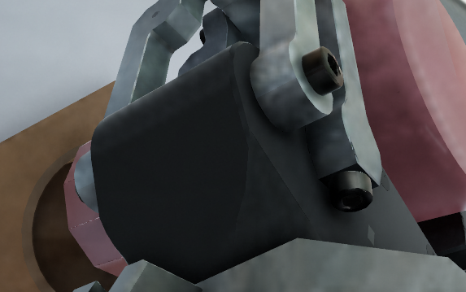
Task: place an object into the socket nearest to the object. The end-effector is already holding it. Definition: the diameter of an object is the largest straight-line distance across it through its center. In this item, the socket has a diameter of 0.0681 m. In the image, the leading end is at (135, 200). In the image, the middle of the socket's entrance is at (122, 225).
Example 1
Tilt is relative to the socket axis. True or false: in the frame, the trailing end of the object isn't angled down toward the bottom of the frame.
True
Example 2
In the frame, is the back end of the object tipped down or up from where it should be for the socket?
up
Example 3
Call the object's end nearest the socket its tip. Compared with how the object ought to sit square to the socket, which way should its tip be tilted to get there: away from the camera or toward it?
Away from the camera
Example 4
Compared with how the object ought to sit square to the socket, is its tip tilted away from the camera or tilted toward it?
Toward it
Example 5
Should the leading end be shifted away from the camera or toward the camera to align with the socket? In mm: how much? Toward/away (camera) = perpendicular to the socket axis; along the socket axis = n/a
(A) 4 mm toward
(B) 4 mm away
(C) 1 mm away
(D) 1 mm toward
D
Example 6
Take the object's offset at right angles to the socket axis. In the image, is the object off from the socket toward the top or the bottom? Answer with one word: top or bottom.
top
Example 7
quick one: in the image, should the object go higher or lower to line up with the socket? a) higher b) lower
b
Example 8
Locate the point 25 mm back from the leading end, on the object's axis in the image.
(178, 184)
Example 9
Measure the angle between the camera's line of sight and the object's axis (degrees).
40
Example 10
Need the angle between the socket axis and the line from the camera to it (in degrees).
21
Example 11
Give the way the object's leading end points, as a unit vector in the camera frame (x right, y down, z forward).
[-0.79, 0.35, 0.51]
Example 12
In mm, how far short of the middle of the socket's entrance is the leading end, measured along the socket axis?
16 mm
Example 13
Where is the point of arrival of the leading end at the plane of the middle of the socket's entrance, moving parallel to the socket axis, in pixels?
(121, 205)
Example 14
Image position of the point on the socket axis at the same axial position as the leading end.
(137, 221)
